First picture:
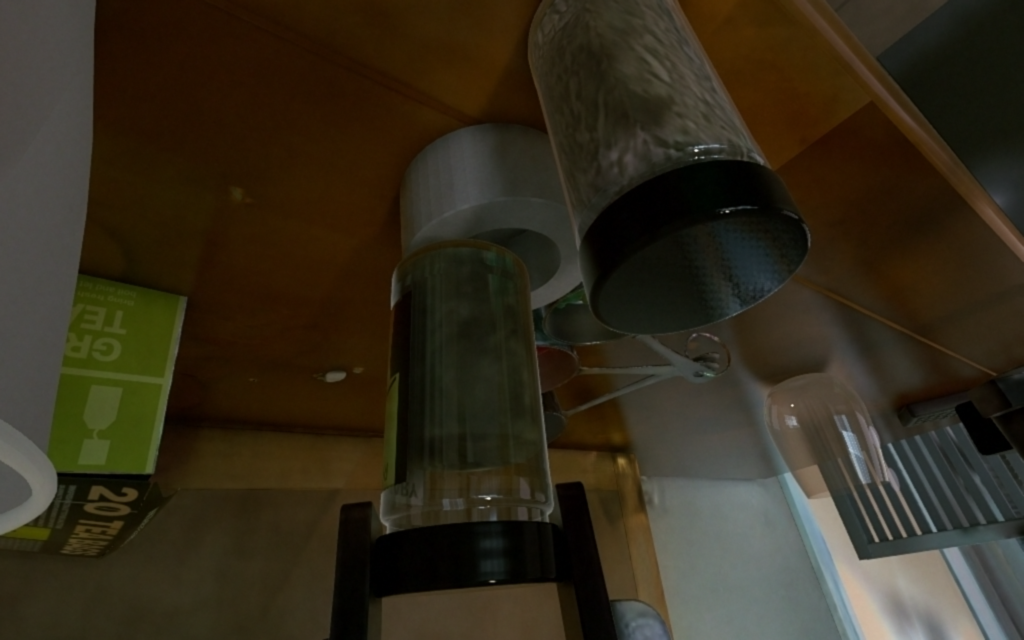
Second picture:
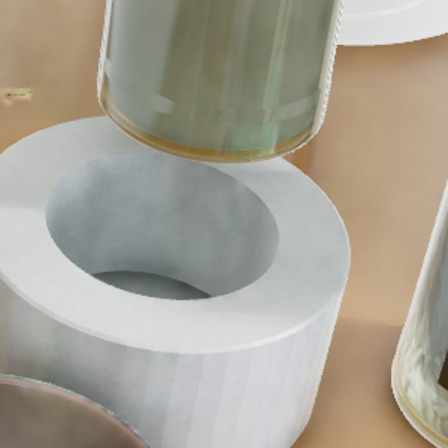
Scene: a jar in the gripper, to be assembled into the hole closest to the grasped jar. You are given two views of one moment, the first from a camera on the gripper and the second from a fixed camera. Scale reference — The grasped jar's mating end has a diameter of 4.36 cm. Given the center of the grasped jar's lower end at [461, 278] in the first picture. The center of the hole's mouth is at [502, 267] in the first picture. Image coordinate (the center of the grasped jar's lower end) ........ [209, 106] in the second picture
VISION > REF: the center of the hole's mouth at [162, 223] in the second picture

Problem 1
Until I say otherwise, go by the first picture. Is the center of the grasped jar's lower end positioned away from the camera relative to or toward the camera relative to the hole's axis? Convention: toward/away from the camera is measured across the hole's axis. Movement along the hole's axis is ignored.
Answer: toward

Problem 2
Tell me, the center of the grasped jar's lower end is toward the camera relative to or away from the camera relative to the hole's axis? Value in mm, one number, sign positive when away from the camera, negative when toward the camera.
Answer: -16.2

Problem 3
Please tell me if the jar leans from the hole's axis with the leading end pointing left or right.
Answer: right

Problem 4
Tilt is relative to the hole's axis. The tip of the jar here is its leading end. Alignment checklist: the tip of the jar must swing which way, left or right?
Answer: left

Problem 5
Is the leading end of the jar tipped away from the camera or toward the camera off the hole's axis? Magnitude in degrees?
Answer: 0°

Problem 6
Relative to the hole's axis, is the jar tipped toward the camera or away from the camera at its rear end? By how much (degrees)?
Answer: 0°

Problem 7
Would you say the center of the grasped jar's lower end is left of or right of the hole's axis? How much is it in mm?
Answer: left, 14.3 mm

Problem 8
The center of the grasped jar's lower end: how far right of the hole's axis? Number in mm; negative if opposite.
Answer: -14.3

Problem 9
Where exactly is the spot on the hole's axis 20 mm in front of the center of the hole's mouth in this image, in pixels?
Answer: [509, 314]

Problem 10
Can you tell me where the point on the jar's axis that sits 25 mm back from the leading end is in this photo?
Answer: [463, 346]

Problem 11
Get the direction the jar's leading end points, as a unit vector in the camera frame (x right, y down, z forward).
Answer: [-0.07, -0.87, 0.49]

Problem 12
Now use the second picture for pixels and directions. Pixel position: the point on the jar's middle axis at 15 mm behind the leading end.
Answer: [219, 38]

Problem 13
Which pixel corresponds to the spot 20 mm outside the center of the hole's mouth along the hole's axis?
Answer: [178, 136]

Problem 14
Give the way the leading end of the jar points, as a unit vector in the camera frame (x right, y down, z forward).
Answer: [-0.08, 0.80, 0.60]

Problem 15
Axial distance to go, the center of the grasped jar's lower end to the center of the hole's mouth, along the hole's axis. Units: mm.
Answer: 13.5 mm

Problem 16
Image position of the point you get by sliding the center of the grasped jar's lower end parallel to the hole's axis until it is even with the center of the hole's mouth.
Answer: [198, 163]

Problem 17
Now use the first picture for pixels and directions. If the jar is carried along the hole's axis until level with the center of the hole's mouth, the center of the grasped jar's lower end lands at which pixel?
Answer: [458, 245]

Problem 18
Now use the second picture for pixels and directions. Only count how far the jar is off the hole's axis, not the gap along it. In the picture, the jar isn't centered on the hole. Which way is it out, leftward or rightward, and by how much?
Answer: Rightward, 4.7 mm

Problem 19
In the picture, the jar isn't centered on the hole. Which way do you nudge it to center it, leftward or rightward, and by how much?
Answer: Leftward, 4.7 mm
